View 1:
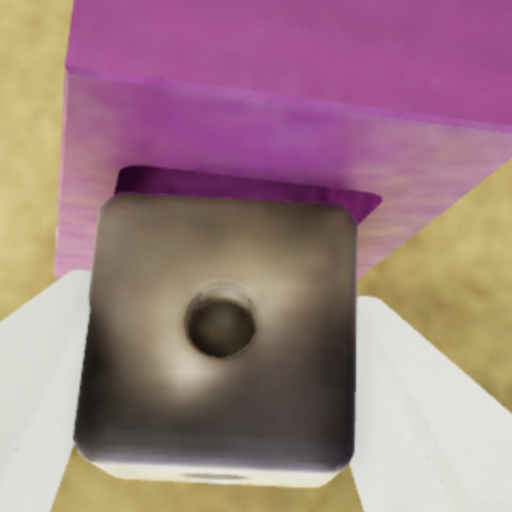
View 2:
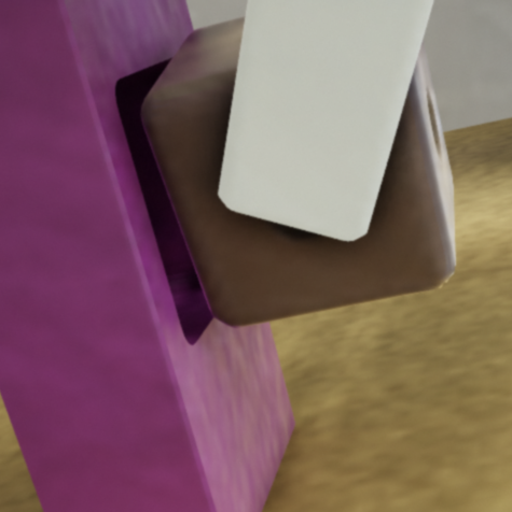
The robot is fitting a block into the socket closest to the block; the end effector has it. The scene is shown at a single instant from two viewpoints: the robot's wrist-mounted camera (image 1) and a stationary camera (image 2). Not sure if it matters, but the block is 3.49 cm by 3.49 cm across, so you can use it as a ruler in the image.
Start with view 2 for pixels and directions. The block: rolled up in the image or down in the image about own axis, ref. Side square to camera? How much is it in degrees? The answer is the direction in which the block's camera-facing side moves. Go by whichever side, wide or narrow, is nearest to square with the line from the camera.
Down, 19°
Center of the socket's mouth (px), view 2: (185, 193)
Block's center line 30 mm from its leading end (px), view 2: (399, 133)
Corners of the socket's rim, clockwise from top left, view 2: (110, 82), (183, 53), (242, 276), (188, 352)
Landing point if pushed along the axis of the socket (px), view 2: (181, 182)
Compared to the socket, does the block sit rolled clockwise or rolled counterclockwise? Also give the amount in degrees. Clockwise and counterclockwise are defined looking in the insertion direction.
Counterclockwise, 11°
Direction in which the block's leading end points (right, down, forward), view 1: [0.04, -0.93, 0.37]
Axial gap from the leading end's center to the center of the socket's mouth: 0.0025 m
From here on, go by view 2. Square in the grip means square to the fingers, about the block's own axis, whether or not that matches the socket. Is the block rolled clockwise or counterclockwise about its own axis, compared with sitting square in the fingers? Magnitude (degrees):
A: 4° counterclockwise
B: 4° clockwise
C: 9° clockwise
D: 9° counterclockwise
A
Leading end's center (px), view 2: (197, 179)
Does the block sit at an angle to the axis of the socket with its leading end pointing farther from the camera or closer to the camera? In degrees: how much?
0°
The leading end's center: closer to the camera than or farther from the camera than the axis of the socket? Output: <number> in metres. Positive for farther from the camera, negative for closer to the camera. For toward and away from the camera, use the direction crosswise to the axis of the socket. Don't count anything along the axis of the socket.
-0.0010
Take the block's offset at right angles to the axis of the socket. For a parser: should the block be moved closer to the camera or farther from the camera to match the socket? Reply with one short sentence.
It should be moved farther from the camera.
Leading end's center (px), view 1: (230, 230)
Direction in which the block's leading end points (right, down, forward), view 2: [-0.96, 0.17, 0.23]
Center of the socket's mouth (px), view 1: (234, 218)
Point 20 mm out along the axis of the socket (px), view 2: (317, 165)
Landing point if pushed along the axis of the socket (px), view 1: (231, 214)
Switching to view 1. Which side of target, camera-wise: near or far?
Near.
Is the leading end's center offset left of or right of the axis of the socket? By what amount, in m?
Left, 0.0004 m
